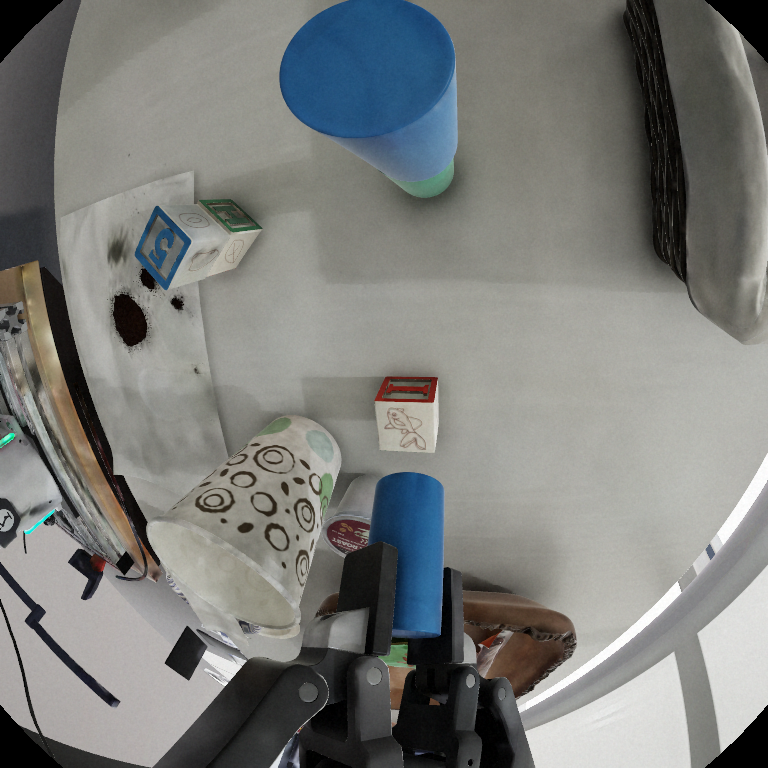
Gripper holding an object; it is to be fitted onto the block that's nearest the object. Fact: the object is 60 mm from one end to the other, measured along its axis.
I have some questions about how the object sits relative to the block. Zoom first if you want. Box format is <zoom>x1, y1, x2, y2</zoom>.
<zoom>280, 360, 600, 680</zoom>
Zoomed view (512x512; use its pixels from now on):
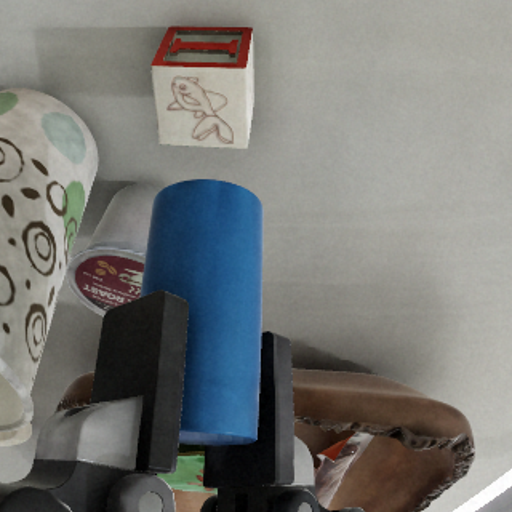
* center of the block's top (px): (200, 108)
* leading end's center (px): (207, 208)
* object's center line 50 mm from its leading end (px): (191, 395)
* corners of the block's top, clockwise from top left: (149, 65), (247, 68), (247, 149), (158, 144)
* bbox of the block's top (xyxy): [149, 65, 247, 149]
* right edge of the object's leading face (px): (262, 214)
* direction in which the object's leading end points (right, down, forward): [0.11, -0.67, 0.73]
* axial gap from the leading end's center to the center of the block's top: 38.8 mm
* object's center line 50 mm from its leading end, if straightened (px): (170, 371)
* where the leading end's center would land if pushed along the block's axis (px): (225, 125)
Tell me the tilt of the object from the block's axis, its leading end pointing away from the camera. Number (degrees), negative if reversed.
-15
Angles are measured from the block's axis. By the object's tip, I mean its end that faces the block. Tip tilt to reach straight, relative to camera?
15° away from the camera.
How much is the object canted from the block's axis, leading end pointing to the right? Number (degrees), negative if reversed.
-7
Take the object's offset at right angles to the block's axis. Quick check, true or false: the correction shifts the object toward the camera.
True
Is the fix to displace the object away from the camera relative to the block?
No
